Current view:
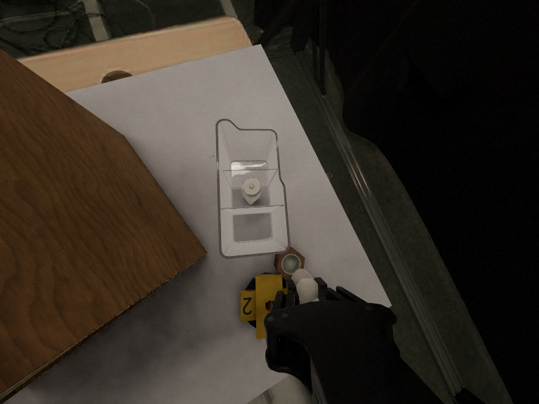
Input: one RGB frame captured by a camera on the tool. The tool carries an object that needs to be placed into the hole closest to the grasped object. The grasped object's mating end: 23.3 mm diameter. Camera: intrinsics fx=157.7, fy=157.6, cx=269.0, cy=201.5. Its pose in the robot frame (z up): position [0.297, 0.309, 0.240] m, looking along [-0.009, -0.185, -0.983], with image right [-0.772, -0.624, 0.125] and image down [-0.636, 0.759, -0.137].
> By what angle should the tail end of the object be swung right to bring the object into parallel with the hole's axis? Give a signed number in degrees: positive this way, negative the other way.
4

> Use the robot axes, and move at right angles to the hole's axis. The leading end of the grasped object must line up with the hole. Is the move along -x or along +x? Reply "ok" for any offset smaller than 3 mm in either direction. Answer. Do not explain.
+x

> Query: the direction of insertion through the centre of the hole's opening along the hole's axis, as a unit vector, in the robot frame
[0.00, 0.00, -1.00]

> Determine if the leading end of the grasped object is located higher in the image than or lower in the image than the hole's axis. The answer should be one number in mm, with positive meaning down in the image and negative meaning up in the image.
12.6

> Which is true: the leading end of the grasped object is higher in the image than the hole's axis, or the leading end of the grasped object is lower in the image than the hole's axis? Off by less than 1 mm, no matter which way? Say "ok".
lower

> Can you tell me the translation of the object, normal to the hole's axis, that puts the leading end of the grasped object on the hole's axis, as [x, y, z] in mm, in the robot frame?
[13.7, -5.1, 0.0]

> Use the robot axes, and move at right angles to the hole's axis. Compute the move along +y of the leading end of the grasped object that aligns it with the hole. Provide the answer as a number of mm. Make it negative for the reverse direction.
-5.1

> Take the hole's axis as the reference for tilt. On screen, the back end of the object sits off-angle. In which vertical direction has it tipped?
Down

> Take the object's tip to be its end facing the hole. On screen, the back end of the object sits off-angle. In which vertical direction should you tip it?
Up

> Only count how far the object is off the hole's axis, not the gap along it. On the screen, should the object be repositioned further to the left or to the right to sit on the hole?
It should be repositioned further to the left.

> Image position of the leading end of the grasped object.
(301,278)

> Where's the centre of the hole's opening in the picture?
(291,264)

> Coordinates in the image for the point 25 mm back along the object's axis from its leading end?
(307,289)

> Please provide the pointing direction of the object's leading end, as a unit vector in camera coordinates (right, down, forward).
[-0.05, 0.00, 1.00]

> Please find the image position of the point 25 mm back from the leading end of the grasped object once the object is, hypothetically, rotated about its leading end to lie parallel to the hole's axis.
(308,286)

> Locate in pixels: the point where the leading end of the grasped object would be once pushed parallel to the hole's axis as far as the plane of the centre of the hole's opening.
(296,273)
